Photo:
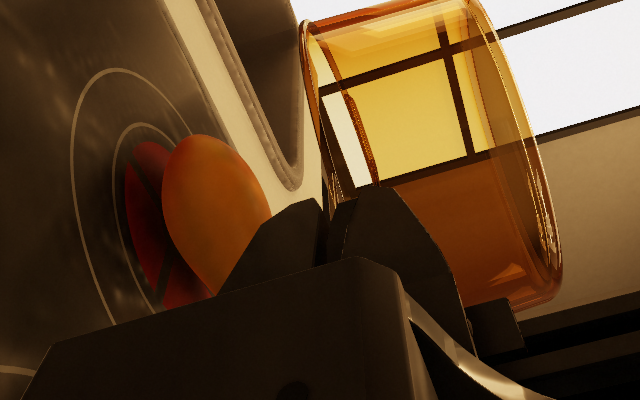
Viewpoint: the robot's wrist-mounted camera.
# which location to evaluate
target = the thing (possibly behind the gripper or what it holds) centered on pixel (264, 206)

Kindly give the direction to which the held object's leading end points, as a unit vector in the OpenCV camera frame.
[-0.94, 0.29, 0.18]

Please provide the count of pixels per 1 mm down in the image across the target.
3.8

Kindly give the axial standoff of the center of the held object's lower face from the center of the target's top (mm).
24.9

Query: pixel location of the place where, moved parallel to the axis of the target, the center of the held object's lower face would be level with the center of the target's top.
[265, 213]

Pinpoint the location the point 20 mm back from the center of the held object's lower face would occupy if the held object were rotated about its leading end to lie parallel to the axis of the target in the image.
[435, 164]

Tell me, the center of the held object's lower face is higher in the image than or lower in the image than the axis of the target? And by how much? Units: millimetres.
1.8 mm lower

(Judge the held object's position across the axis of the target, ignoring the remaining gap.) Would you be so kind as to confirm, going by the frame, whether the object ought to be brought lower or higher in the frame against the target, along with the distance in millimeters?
Higher, 1.8 mm

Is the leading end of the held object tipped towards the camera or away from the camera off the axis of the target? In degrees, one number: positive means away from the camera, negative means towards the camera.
0

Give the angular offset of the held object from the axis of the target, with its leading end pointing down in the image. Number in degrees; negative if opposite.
+1

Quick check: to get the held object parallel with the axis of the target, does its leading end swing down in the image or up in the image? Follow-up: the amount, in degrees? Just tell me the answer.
1° up
